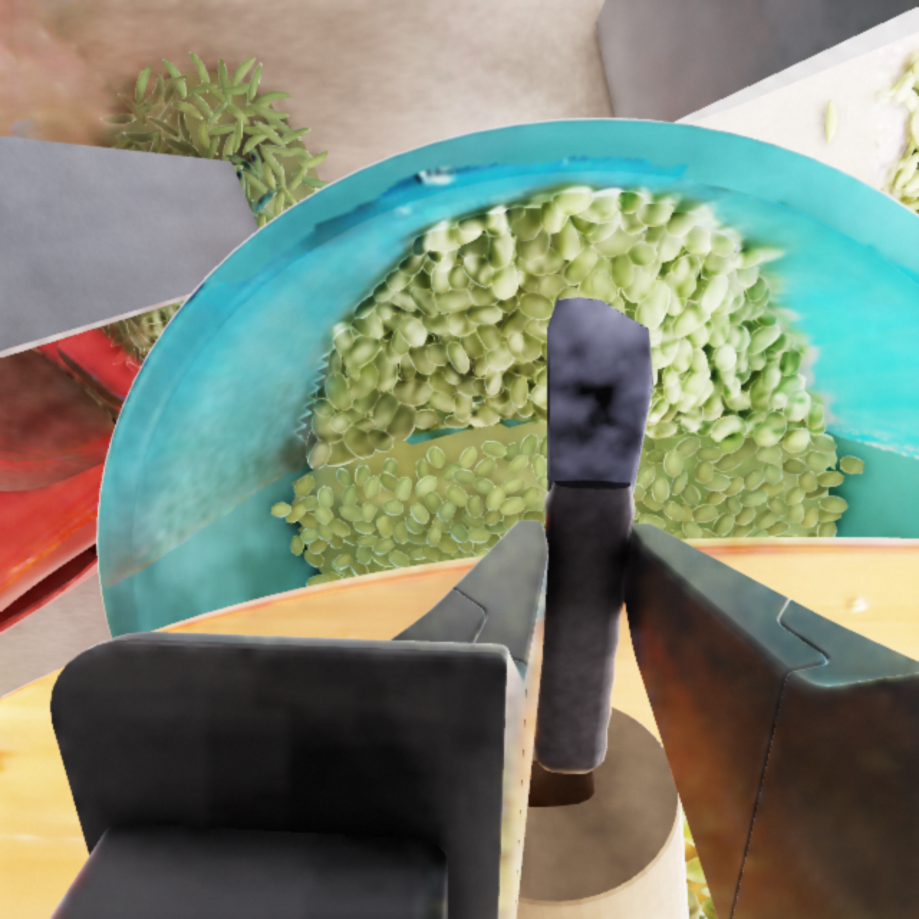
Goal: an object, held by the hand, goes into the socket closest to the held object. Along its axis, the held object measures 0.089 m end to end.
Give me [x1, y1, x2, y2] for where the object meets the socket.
[390, 539, 770, 919]
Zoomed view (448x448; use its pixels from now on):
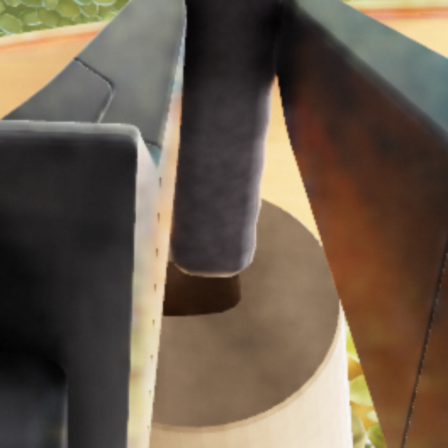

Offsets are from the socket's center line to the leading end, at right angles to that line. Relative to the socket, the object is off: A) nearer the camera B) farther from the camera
A

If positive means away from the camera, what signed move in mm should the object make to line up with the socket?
+2.9 mm

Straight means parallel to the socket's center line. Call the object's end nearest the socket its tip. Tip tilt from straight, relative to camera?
2° away from the camera.

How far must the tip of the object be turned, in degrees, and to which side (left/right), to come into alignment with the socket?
10 degrees, right

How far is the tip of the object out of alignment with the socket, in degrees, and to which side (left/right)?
10 degrees, left
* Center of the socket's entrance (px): [191, 286]
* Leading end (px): [207, 266]
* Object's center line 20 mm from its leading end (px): [216, 171]
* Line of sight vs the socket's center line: 42°
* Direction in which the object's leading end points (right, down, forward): [-0.01, 0.92, 0.39]
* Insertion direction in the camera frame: [0.17, 0.92, 0.36]

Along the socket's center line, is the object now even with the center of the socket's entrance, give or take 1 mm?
No
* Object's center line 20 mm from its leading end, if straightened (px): [193, 170]
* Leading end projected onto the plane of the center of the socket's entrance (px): [212, 298]
